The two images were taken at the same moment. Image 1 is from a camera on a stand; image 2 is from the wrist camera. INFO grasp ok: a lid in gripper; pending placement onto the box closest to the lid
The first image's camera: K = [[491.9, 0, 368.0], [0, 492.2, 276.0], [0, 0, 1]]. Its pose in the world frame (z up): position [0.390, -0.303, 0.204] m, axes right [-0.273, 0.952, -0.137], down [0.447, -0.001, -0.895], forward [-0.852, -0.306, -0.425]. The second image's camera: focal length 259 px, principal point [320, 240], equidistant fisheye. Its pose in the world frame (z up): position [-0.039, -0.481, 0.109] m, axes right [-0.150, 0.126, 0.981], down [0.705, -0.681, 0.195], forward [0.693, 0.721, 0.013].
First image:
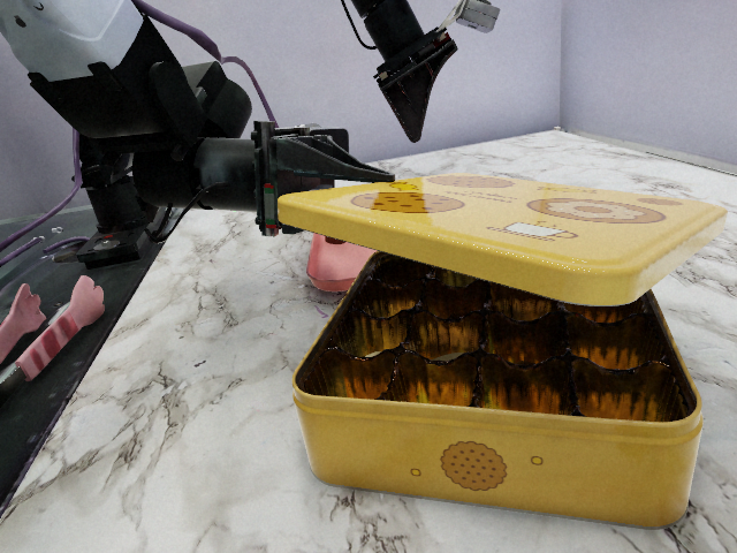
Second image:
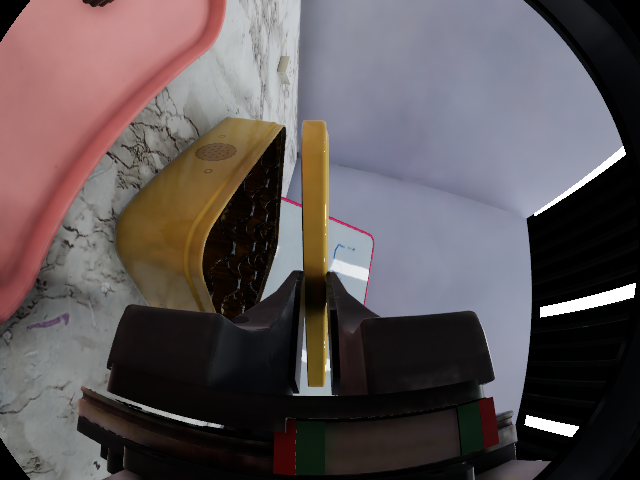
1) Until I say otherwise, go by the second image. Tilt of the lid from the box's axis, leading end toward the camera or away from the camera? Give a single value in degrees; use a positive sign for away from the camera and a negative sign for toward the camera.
2
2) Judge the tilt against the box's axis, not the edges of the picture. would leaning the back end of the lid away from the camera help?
yes
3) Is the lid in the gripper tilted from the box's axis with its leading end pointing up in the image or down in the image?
Down
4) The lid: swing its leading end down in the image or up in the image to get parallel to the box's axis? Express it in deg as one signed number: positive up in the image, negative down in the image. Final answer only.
11
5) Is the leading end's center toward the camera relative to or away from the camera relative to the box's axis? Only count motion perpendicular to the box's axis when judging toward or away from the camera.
Toward
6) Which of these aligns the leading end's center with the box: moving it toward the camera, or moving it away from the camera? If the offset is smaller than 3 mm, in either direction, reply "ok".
ok
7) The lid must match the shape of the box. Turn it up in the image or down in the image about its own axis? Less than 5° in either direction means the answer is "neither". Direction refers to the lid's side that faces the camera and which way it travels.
Down
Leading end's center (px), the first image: [499, 223]
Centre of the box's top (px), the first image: [484, 304]
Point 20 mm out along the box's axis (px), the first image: [482, 274]
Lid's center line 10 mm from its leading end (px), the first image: [501, 205]
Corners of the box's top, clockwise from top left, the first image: [375, 246], [630, 241], [718, 430], [277, 394]
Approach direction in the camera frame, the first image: [0.14, 0.89, 0.43]
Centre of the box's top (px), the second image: [258, 248]
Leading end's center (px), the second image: [310, 242]
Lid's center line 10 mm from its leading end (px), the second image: [321, 242]
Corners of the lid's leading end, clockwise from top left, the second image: [300, 113], [313, 144], [314, 288], [307, 398]
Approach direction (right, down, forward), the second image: [-0.98, -0.20, -0.01]
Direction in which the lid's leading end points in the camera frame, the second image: [-1.00, 0.00, 0.01]
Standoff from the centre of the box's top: 46 mm
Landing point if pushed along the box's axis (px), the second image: [260, 232]
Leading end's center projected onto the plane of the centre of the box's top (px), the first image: [501, 295]
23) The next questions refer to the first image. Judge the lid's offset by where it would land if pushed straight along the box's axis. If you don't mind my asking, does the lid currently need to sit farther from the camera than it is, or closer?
closer
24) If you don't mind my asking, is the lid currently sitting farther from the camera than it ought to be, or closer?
farther
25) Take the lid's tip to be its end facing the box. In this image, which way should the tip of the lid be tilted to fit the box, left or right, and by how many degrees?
Right, 8 degrees
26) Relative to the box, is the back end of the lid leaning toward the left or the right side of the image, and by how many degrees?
Toward the right side, 8 degrees
